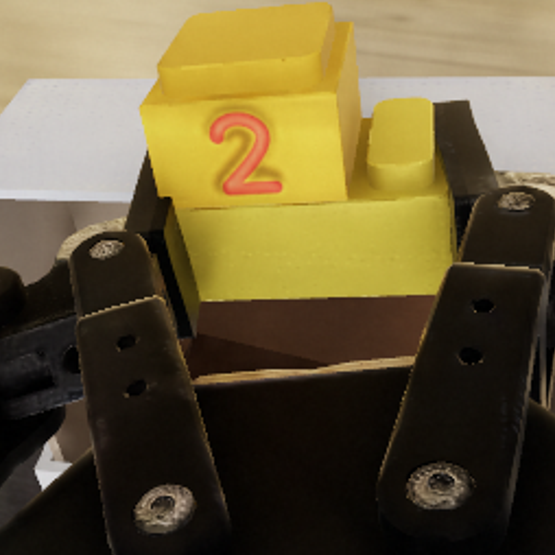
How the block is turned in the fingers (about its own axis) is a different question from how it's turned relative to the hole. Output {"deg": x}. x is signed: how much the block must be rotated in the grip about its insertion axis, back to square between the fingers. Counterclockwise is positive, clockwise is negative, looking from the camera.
{"deg": 7}
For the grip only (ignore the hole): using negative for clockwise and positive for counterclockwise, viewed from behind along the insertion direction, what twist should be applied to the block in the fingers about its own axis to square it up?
7°
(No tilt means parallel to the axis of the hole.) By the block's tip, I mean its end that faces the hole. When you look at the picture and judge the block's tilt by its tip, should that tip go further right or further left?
The tip should go further left.
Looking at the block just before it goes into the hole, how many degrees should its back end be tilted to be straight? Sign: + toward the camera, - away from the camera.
+6°
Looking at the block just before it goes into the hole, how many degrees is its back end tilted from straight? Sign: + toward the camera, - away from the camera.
-6°
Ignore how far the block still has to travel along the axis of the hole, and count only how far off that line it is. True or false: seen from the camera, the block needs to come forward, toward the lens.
True
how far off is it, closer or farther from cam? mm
farther, 4.8 mm
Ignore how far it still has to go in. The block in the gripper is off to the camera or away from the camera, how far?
Away from the camera, 4.8 mm.
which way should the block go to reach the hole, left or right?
right
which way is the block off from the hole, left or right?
left
